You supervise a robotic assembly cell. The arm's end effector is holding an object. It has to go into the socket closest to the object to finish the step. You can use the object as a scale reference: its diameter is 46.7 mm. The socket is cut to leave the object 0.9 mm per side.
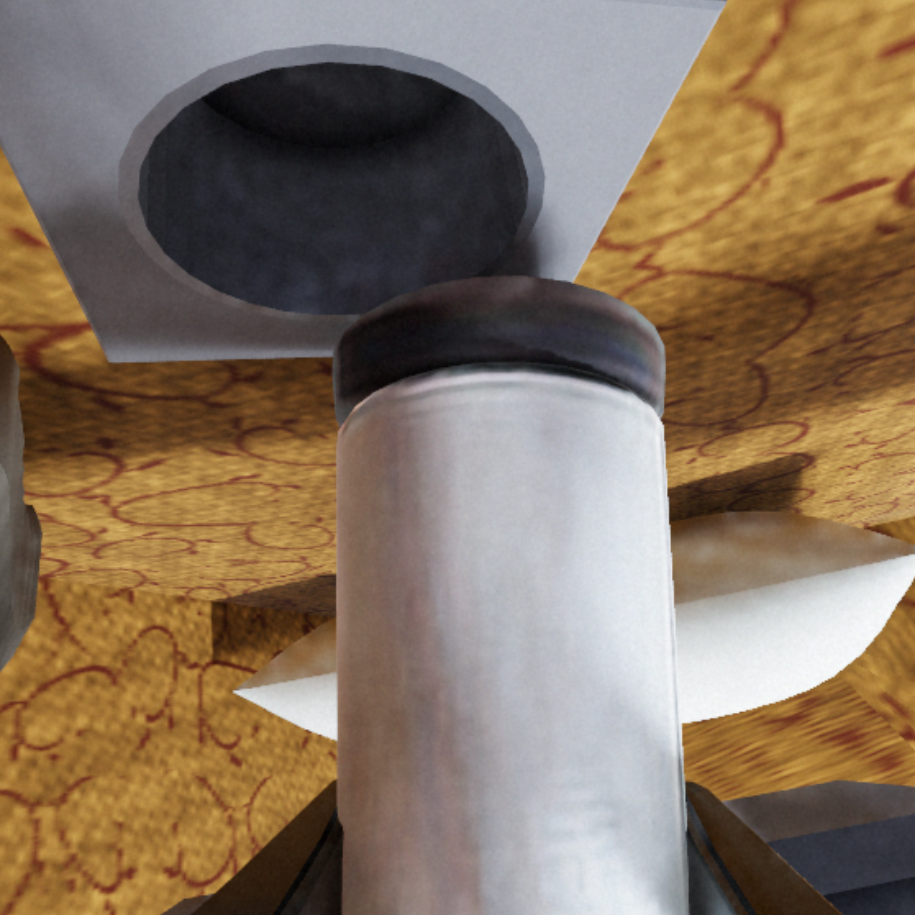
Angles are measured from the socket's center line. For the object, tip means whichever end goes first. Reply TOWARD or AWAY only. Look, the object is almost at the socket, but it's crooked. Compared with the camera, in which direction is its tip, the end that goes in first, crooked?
AWAY

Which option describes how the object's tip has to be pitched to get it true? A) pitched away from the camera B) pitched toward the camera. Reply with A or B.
B

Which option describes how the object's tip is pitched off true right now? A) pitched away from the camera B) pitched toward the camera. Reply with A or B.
A

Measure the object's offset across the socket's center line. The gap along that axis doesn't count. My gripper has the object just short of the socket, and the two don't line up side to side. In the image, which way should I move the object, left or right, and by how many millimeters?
Left, 18.0 mm

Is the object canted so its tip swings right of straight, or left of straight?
Right

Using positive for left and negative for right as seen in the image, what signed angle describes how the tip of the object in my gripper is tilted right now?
-7°

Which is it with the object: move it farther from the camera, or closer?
Move it closer to the camera, 16.8 mm.

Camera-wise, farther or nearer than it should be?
Farther
